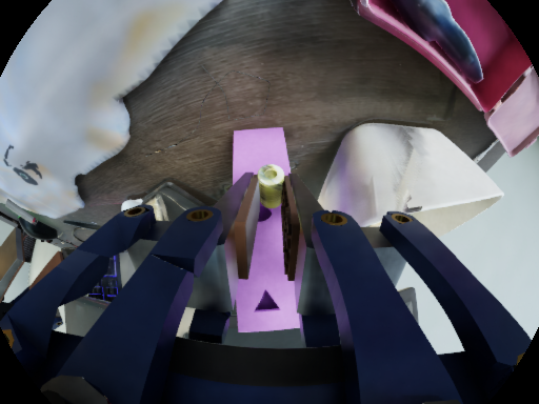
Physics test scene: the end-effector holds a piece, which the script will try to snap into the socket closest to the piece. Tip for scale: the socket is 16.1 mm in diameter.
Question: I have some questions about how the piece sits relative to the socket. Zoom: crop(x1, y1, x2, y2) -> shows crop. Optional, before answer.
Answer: crop(210, 120, 320, 230)
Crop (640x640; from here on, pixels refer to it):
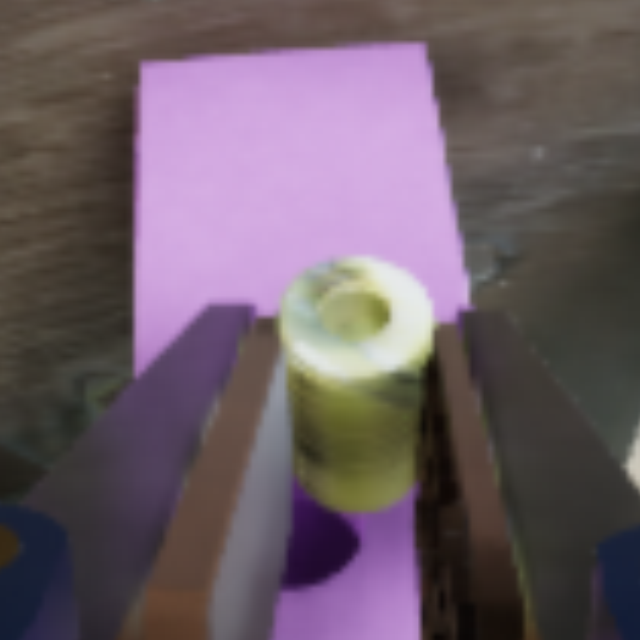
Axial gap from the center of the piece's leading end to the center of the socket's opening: 8 mm
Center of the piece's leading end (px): (356, 459)
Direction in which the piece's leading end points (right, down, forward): [0.01, 0.51, 0.86]
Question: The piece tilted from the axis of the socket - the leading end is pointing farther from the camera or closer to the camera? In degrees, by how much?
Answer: 5° closer
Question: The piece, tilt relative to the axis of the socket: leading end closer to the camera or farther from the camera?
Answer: Closer
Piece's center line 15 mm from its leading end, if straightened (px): (356, 379)
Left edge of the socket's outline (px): (208, 520)
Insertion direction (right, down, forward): [0.01, 0.44, 0.90]
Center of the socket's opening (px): (288, 515)
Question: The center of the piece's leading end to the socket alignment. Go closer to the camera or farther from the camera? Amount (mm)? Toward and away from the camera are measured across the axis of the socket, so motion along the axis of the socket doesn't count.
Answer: 2 mm closer
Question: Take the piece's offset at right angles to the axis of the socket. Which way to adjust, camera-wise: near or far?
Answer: Near.
